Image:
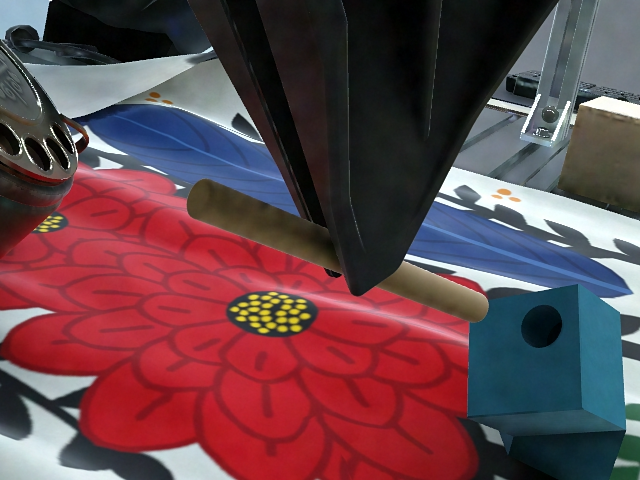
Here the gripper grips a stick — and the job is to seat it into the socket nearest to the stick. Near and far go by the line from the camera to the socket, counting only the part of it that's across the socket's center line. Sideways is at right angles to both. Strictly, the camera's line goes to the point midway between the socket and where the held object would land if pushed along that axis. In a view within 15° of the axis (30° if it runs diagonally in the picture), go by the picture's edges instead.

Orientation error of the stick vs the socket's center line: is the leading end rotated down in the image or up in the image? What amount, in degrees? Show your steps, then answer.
Leading end at [476, 308]
50 mm back along its center line: [343, 255]
If it were straight, that would be at [349, 237]
The difference has a component of 18.8 px down in the image
At about 4.71 px/mm, that's 18.8 / 4.71 = 4.0 mm
Its back end leans asin(4.0 / 50) = 5° that way, so its leading end points up in the image
Answer: 5 deg up
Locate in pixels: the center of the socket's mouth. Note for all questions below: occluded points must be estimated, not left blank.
[541, 326]
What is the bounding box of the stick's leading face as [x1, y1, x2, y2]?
[463, 293, 489, 323]
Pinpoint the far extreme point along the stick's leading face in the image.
[465, 301]
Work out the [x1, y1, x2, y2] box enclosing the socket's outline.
[521, 304, 562, 348]
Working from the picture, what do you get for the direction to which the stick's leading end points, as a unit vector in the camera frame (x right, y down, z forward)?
[0.69, 0.28, 0.66]
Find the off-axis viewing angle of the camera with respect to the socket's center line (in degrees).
33
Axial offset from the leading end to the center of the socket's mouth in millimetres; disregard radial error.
28.7 mm
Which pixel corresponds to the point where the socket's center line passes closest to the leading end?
[485, 293]
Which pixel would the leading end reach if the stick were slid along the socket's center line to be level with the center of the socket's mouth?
[532, 339]
